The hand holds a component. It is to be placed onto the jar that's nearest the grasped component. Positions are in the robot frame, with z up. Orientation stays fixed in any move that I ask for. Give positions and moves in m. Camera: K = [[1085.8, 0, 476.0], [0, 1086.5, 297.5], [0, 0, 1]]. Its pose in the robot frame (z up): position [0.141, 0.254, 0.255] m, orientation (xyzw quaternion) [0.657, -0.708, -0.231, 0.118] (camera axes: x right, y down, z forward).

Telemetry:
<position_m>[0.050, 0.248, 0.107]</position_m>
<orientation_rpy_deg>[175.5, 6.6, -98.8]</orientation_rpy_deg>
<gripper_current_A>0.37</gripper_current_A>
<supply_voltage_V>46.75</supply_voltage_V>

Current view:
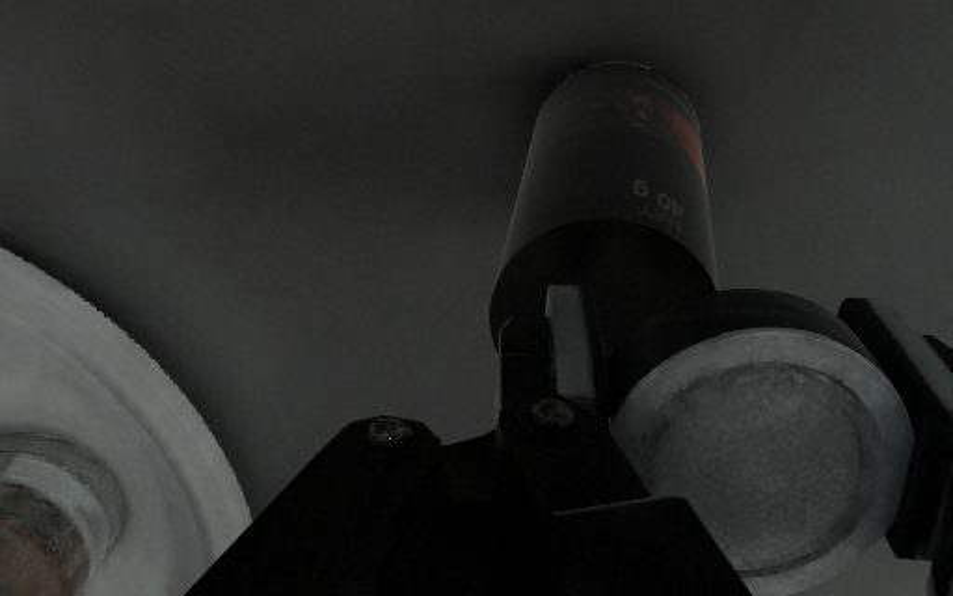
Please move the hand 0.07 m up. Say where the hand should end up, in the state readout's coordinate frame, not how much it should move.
[0.050, 0.248, 0.177]
